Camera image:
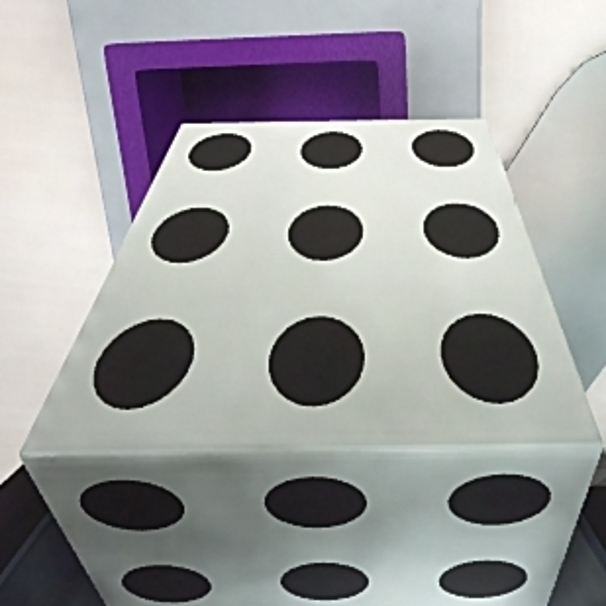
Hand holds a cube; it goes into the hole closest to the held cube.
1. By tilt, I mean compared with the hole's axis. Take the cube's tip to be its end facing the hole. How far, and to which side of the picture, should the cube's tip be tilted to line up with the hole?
5° to the right
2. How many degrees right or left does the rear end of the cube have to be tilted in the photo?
5° left.
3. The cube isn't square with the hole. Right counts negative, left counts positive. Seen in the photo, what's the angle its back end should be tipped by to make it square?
5°
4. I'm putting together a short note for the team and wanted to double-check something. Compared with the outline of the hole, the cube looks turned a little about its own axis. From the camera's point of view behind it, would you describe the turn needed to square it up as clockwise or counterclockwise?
Counterclockwise
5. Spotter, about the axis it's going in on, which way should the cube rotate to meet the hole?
Counterclockwise
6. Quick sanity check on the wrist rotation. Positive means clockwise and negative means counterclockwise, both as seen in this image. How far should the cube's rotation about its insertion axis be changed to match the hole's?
-2°
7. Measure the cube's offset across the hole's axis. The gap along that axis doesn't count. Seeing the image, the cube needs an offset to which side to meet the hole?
The left
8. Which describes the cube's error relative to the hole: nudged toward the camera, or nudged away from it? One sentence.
It's nudged toward the camera.
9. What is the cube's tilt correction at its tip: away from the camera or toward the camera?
The tip needs 14° away from the camera.
